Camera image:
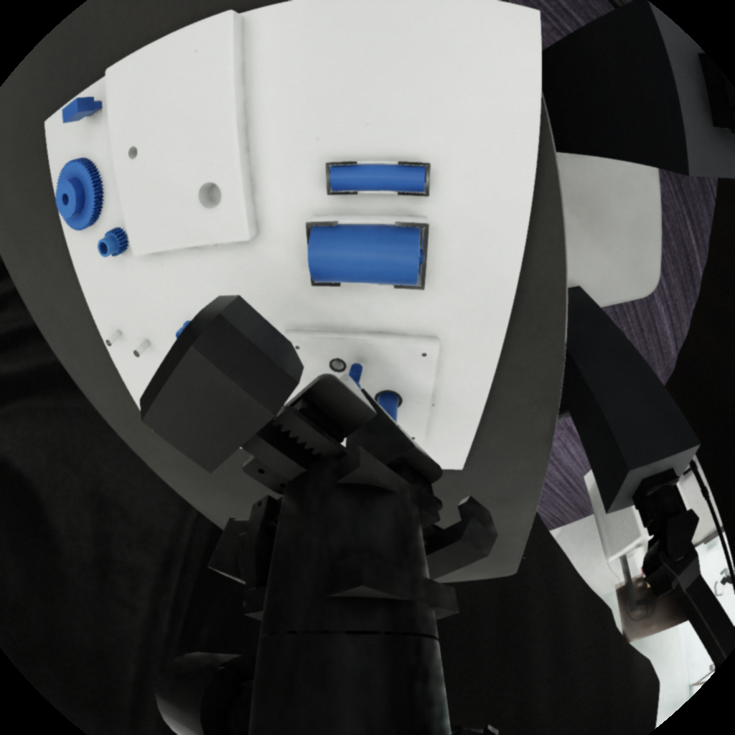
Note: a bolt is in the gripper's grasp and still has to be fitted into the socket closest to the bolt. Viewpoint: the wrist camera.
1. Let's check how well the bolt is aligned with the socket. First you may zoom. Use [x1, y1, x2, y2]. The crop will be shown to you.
[310, 320, 410, 420]
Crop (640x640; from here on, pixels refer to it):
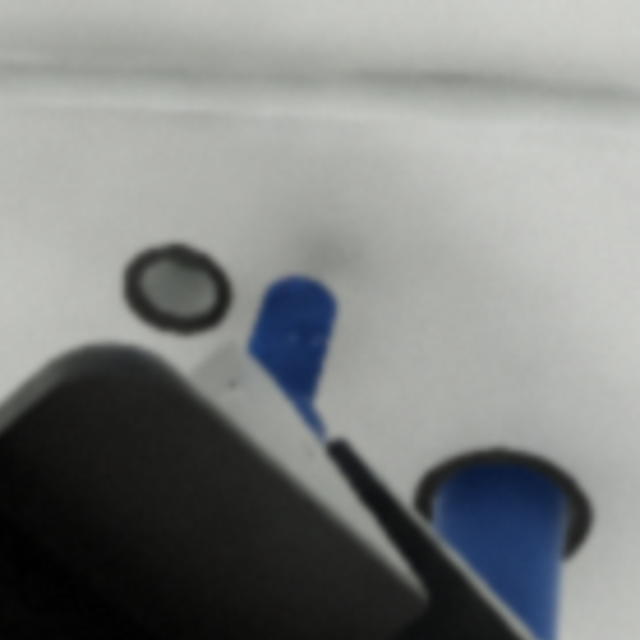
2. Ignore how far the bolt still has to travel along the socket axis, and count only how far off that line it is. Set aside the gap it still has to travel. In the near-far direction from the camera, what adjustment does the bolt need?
Move it farther from the camera.
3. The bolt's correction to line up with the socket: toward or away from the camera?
Away
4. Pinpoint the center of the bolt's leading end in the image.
[299, 305]
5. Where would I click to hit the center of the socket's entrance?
[177, 290]
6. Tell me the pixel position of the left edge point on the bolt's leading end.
[262, 294]
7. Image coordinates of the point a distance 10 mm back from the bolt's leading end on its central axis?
[283, 364]
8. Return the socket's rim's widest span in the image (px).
77 px
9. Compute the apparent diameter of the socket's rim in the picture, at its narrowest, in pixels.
59 px
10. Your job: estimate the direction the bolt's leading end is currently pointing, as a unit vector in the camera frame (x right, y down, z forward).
[0.15, -0.62, 0.77]
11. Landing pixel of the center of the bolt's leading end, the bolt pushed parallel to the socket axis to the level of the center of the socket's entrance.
[307, 272]
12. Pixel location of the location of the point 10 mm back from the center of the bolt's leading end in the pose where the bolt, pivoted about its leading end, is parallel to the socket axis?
[286, 363]
